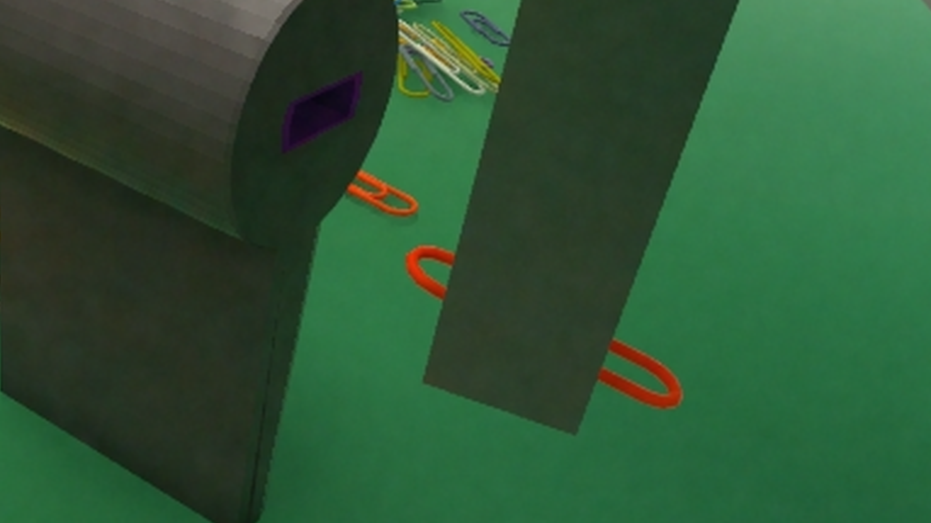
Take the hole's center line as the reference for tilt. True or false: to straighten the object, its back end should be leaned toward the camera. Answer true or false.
true

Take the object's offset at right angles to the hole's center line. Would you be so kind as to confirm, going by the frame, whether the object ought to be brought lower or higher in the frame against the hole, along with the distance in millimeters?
Higher, 9.3 mm

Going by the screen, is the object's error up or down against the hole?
The error is down on the screen.

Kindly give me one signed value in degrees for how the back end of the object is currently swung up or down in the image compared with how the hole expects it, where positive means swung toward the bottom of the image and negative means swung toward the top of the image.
+3.2°
